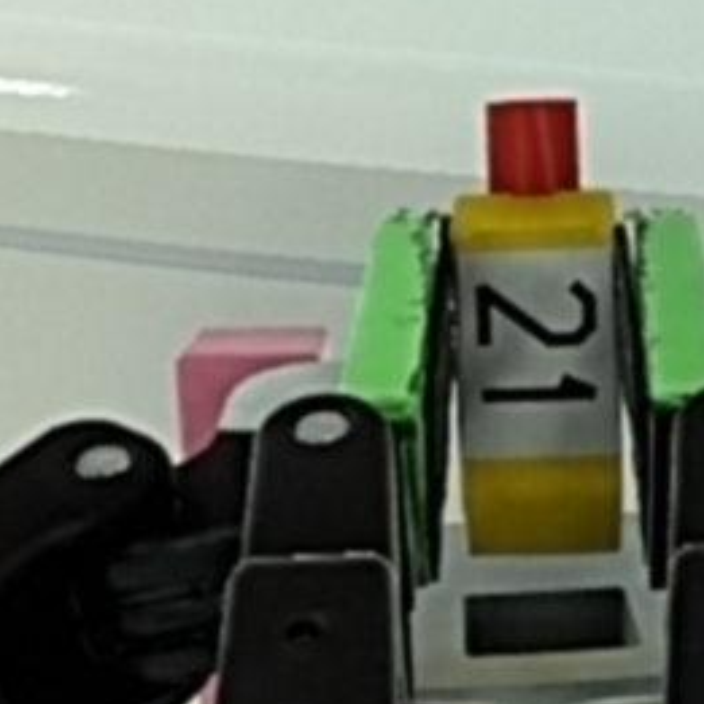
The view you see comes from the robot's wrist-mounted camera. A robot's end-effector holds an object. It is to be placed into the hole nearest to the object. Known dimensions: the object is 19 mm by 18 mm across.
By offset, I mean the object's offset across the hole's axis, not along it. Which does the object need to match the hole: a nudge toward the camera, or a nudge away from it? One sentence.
It needs a nudge toward the camera.

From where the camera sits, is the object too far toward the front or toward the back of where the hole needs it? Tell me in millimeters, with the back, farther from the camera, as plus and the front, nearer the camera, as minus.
+5.8 mm

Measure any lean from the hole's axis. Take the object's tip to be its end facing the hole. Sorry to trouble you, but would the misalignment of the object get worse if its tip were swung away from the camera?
No

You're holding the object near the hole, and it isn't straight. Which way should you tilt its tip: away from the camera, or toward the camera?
away

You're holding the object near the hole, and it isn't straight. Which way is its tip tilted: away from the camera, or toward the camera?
toward
